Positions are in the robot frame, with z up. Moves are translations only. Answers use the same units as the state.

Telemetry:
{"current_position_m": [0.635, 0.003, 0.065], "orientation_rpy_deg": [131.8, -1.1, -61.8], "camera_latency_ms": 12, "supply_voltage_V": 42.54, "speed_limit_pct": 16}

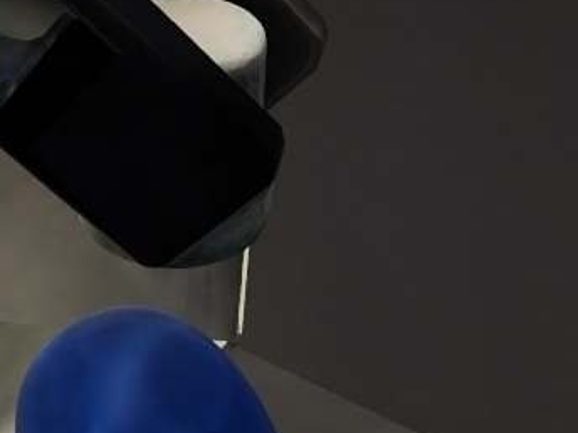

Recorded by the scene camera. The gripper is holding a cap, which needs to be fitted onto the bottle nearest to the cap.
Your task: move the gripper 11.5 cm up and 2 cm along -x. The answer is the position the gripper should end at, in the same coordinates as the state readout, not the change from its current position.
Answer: [0.615, 0.003, 0.180]
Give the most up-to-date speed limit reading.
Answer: 16%
